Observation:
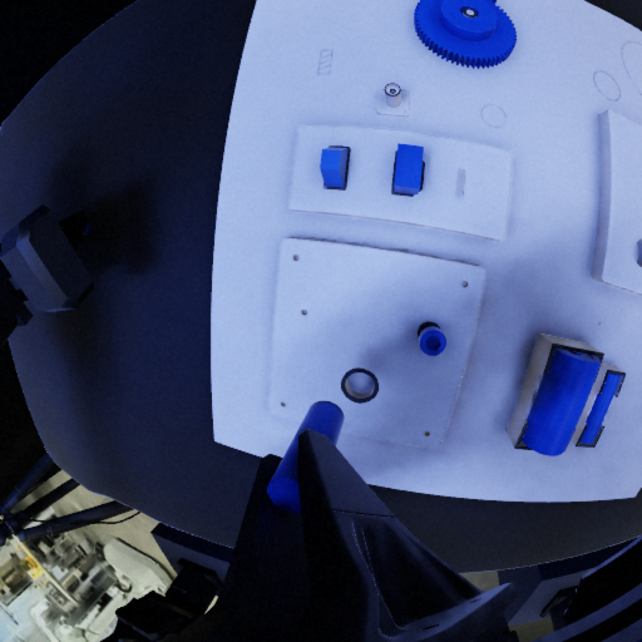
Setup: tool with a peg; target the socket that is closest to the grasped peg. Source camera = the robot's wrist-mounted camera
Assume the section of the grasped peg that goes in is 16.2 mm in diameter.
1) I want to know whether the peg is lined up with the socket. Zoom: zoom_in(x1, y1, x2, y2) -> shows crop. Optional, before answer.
zoom_in(230, 300, 470, 540)
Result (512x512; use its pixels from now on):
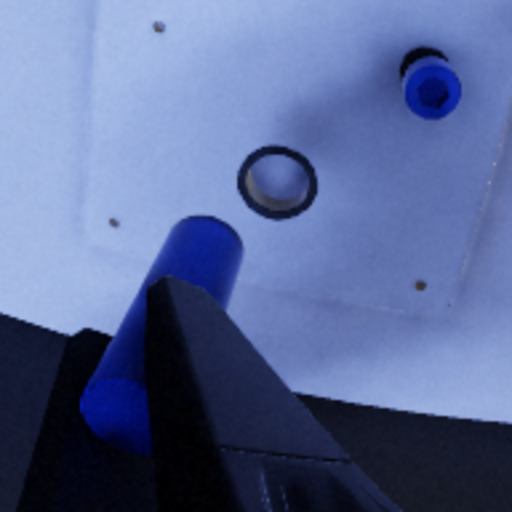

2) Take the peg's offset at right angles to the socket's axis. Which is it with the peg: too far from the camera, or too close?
Too close to the camera, 3 mm.

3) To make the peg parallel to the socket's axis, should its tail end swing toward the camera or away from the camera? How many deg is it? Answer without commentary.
toward, 1 deg
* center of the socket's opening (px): (277, 184)
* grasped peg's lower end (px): (205, 247)
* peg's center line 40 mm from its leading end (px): (149, 377)
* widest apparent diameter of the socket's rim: 63 px
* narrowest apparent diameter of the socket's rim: 56 px
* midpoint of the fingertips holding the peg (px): (135, 318)
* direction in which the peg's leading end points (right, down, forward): [0.23, -0.25, 0.94]
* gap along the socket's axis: 46 mm
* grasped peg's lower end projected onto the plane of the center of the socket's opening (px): (245, 160)
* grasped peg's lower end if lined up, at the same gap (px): (247, 278)
